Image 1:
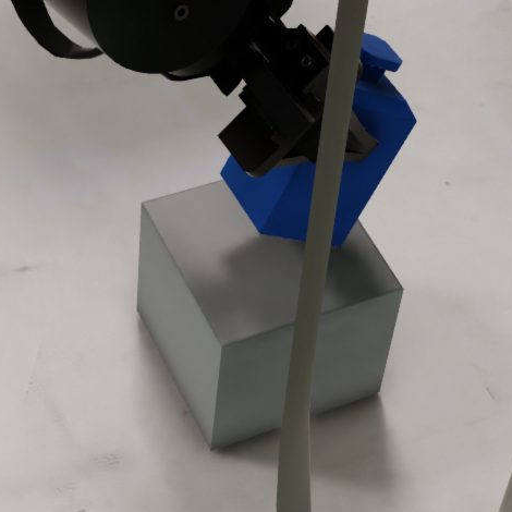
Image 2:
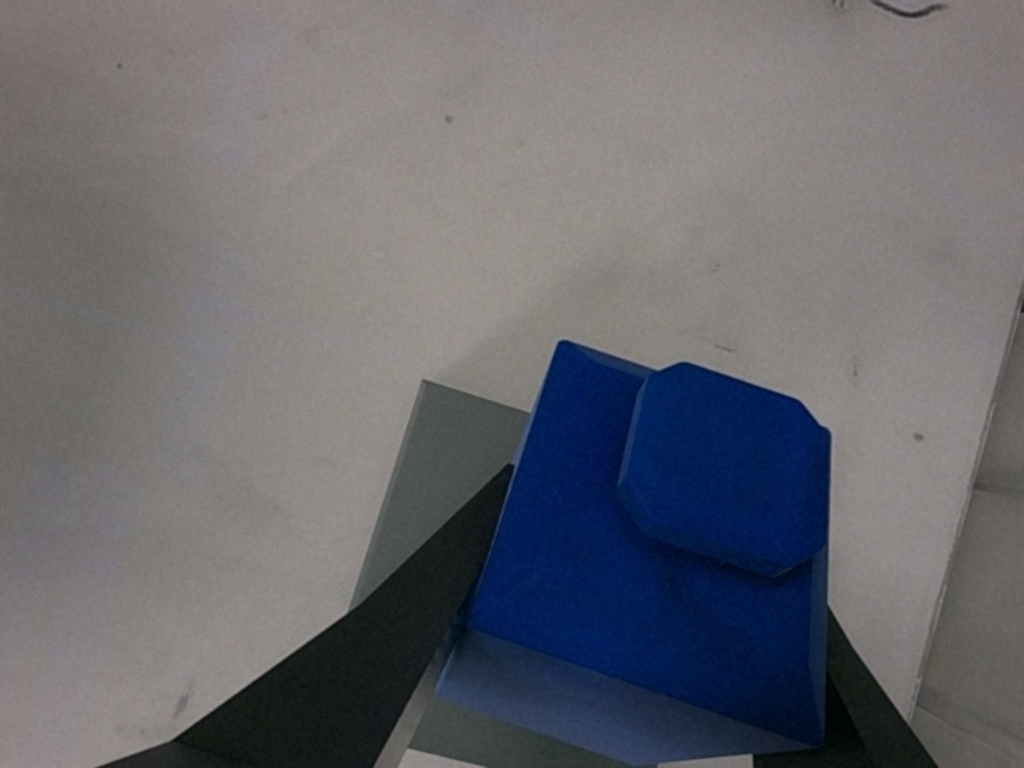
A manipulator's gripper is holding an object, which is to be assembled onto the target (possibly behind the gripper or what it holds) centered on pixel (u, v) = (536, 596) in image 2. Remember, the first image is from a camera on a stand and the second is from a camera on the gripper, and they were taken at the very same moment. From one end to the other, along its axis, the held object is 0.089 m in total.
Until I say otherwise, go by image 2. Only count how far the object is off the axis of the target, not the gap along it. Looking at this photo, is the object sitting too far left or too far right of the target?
It's sitting too far right.
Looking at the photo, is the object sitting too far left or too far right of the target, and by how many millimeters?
Too far right, 1.5 mm
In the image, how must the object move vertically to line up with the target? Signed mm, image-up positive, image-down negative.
-0.9 mm
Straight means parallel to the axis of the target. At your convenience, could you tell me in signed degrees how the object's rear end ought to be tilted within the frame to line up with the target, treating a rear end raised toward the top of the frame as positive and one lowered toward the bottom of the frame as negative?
-29°
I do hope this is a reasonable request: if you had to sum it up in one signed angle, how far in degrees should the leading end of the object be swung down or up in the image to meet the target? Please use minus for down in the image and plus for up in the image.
+29°
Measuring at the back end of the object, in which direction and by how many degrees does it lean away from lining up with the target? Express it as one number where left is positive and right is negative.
-2°
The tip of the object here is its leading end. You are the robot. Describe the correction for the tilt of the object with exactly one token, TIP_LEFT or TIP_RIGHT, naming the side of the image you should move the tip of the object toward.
TIP_RIGHT
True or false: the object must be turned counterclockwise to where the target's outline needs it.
True
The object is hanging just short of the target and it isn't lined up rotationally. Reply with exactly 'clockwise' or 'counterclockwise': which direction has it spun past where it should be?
clockwise
